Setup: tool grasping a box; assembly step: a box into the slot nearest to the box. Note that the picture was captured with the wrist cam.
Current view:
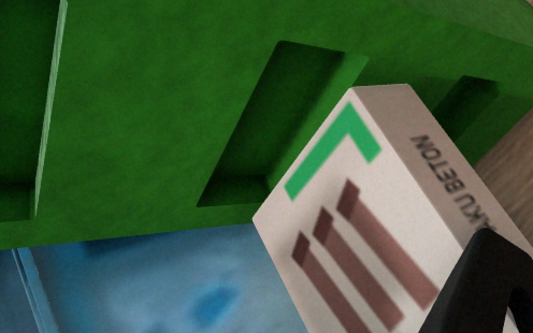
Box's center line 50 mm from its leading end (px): [411, 299]

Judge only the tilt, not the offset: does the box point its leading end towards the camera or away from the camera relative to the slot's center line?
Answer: Towards

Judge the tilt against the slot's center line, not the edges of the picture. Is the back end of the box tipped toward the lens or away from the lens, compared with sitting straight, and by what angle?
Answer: Away from the lens, 10°
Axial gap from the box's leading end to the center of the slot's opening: 7.0 mm

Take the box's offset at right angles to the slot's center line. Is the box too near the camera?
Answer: No

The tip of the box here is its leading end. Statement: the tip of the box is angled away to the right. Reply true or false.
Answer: false

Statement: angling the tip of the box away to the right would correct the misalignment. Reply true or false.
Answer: true
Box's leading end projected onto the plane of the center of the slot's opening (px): [316, 138]
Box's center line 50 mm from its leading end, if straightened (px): [392, 306]
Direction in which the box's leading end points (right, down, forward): [-0.52, -0.77, 0.36]

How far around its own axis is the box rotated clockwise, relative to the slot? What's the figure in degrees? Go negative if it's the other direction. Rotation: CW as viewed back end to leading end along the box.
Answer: 0
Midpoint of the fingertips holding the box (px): [419, 303]
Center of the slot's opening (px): [276, 138]
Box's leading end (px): [323, 155]
